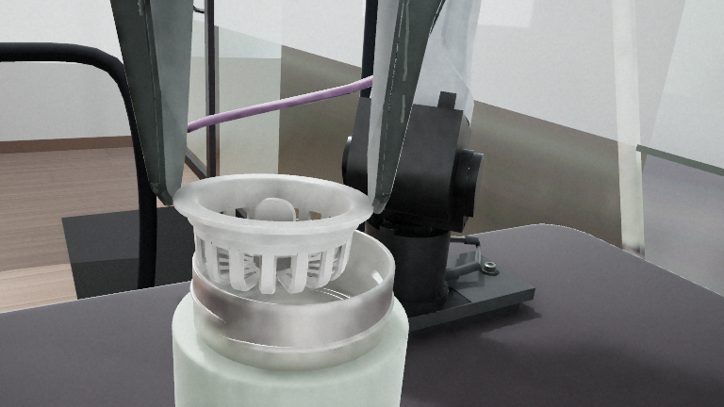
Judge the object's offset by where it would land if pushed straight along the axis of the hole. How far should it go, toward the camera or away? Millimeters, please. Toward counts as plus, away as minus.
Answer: -15 mm
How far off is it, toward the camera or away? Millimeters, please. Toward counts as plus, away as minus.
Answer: +15 mm
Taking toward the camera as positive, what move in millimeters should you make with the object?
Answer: -15 mm
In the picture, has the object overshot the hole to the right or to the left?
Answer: It has overshot to the left.
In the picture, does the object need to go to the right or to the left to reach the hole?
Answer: It needs to go to the right.
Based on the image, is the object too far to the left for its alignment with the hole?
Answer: Yes
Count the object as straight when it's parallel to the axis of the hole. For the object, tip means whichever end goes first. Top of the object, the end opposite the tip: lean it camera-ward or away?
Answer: Camera-ward
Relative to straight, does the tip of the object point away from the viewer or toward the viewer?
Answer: toward
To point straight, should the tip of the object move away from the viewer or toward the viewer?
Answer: away
